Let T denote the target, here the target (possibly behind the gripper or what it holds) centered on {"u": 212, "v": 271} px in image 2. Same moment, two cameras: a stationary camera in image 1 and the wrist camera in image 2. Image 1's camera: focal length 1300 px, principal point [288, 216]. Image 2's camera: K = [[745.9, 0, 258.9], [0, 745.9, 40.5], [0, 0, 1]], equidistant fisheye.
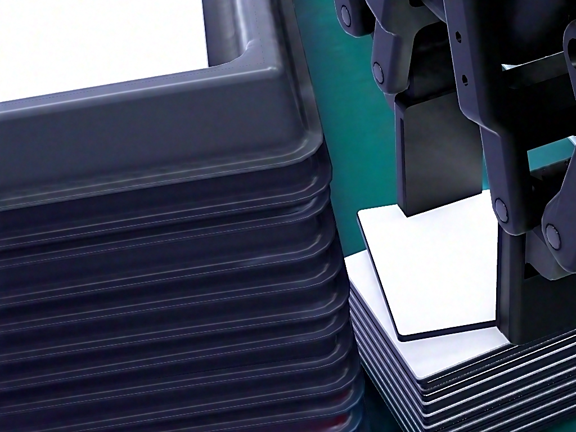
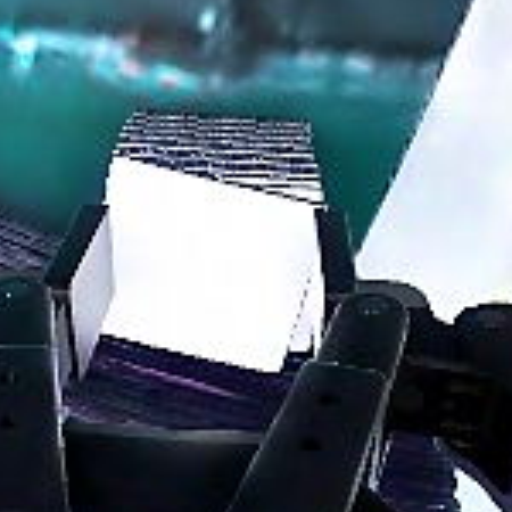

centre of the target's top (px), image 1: [457, 284]
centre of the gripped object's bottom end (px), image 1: [464, 262]
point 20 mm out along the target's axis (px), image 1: [451, 223]
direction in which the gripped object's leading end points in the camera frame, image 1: [0.06, 0.77, 0.63]
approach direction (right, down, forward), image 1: [0.15, 0.76, 0.64]
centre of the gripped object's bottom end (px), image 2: [201, 268]
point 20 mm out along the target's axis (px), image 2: [202, 323]
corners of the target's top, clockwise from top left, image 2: [104, 176], [324, 189], [310, 352], [115, 338]
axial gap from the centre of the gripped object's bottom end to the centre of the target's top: 4.3 mm
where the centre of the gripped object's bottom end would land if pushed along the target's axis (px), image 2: [203, 258]
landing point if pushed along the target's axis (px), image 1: [465, 274]

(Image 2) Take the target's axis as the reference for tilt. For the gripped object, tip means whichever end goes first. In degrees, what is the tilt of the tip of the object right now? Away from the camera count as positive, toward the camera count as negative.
+5°

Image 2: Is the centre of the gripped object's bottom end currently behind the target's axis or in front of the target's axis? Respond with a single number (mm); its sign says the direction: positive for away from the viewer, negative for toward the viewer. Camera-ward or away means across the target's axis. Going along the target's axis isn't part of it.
-3.1

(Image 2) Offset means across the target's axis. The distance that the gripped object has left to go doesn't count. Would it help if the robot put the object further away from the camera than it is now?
Yes

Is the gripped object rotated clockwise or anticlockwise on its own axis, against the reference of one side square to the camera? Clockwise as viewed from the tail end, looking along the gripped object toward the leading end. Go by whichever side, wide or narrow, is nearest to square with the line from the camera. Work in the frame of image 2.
clockwise

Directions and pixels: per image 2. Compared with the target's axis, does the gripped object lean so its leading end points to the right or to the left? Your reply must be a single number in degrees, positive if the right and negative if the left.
0

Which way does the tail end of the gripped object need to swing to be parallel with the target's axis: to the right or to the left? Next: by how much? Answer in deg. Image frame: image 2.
0°

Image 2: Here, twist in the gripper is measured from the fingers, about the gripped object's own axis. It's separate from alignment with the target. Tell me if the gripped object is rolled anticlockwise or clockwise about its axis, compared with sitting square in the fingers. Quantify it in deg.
clockwise, 13°

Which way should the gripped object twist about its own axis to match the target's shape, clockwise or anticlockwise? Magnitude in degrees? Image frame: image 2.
anticlockwise, 12°

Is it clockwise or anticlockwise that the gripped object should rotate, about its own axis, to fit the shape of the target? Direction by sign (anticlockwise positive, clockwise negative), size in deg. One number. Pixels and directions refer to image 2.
12
